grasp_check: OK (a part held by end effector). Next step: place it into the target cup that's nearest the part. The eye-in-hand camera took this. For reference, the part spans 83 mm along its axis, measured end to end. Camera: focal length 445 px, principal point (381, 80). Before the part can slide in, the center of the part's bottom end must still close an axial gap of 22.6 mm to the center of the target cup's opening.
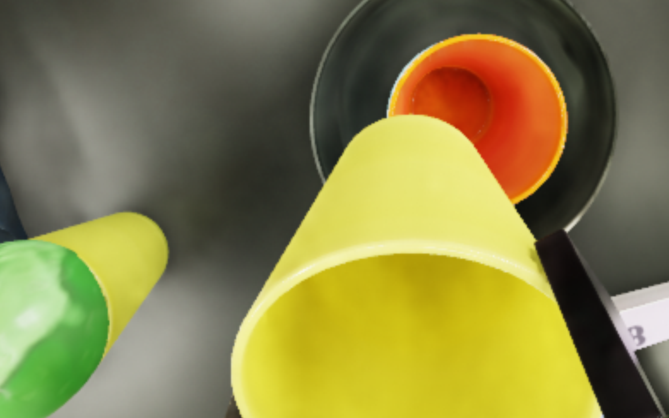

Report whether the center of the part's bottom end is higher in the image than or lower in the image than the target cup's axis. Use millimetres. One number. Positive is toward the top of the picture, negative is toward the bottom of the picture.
-17.9
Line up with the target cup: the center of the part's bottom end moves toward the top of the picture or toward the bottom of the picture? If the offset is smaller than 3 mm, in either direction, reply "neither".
Up
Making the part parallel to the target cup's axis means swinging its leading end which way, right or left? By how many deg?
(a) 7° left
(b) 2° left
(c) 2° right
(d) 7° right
b
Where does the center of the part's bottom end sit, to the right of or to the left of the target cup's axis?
Left
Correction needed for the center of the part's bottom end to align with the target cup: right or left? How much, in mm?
30.5 mm right
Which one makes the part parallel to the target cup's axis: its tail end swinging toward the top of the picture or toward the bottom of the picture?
Up
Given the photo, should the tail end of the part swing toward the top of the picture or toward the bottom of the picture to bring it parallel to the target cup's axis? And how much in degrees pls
18° up
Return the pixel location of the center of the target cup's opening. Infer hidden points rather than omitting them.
(477, 124)
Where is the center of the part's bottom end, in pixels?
(410, 178)
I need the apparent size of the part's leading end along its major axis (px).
143
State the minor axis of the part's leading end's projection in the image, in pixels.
123
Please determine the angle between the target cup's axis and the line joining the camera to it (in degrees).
14
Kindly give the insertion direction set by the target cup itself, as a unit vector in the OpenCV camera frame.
[0.01, -0.03, 1.00]
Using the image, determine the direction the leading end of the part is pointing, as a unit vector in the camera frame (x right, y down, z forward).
[0.05, -0.34, 0.94]
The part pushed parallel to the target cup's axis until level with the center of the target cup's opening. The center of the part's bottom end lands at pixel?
(407, 165)
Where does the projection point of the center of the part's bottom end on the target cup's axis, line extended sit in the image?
(490, 131)
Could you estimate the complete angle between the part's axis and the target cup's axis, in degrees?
18
